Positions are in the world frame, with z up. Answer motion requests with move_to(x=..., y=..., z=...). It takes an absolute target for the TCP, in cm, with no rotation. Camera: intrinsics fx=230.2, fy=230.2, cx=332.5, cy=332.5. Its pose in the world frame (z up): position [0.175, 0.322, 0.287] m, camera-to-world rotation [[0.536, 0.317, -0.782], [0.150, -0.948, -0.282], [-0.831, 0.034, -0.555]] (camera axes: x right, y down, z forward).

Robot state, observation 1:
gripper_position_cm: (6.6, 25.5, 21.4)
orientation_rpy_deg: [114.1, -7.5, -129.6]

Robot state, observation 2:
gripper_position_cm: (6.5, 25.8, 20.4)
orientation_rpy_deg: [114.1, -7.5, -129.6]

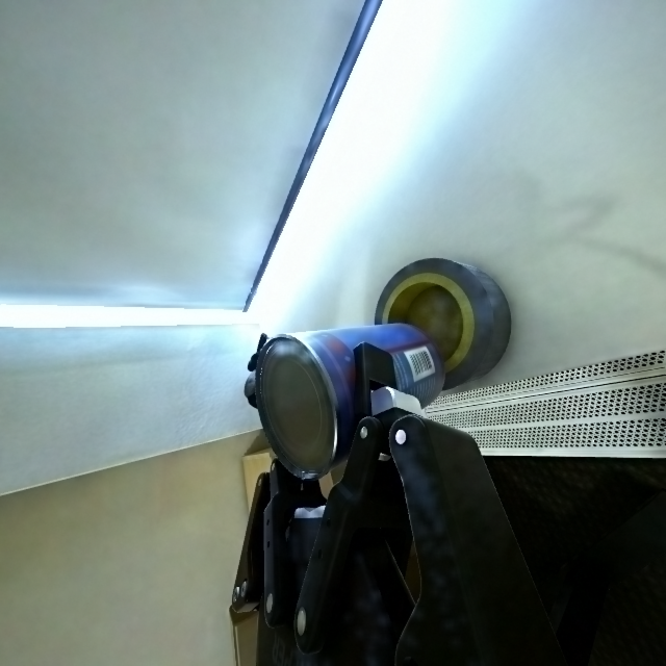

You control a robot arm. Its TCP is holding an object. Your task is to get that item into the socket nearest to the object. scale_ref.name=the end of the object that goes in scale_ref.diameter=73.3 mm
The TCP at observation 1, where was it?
(6.6, 25.5, 21.4)
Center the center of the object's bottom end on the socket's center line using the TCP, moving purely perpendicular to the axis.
move_to(x=5.3, y=29.0, z=20.4)
